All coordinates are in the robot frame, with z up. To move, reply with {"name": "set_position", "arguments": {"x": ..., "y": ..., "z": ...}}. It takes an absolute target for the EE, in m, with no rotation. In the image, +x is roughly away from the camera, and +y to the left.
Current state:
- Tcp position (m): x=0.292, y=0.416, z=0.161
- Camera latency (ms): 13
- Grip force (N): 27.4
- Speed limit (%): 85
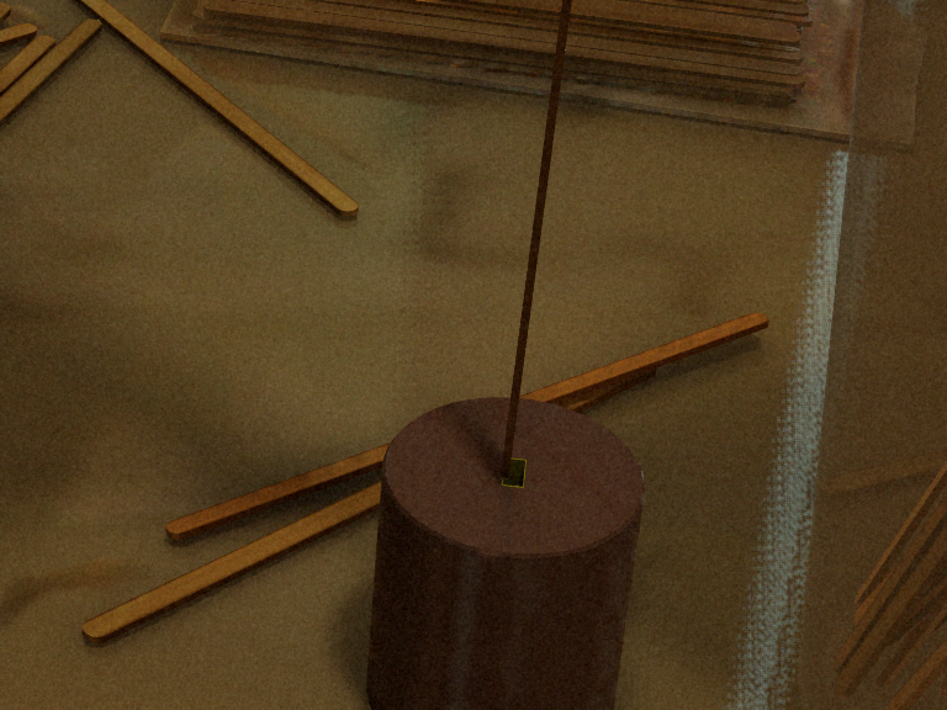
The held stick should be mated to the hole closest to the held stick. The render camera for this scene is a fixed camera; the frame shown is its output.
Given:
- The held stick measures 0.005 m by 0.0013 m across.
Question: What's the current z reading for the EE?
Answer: 0.161
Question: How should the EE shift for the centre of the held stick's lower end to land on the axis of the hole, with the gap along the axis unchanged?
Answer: {"name": "set_position", "arguments": {"x": 0.293, "y": 0.415, "z": 0.161}}
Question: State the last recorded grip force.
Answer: 27.4 N
